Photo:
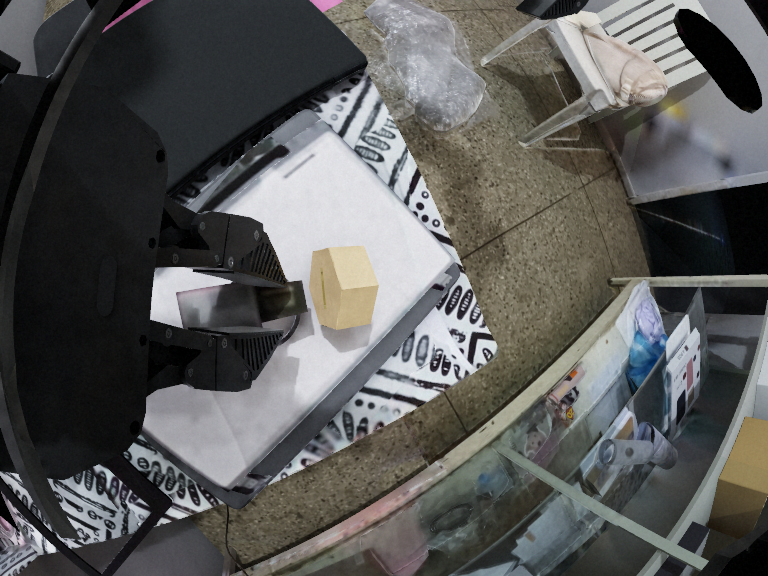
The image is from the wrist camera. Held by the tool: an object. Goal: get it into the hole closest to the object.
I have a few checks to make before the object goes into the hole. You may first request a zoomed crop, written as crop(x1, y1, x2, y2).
crop(180, 180, 390, 390)
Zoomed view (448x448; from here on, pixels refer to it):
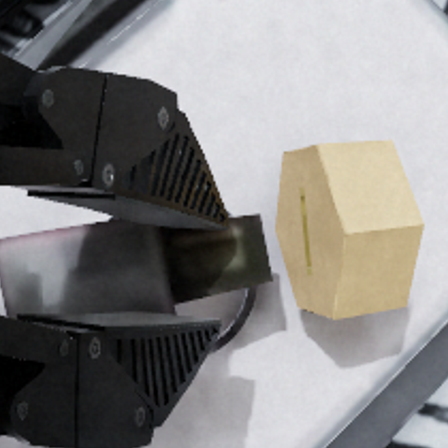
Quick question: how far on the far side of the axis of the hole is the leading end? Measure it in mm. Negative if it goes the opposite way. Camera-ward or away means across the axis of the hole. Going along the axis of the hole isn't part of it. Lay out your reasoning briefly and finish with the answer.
Leading end at (266, 247), hole at (305, 231)
Gap along the axis ≈ 13.5 mm
Pushed straight in, it lands at (305, 242)
Its miss has a component of 1.8 px away from the camera
Scale that way ≈ 1.09 px/mm
Offset = 1.8 / 1.09 = 1.7 mm
=> +1.7
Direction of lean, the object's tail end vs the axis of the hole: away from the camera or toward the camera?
Toward
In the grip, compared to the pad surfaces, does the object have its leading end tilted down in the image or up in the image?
Up
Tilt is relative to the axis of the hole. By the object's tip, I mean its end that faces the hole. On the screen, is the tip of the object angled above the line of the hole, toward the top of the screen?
Yes
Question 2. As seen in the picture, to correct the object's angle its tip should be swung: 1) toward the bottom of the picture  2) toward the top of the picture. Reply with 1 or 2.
1
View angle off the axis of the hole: 69°
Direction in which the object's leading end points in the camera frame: [0.77, -0.16, 0.62]
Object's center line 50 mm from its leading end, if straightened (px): (114, 266)
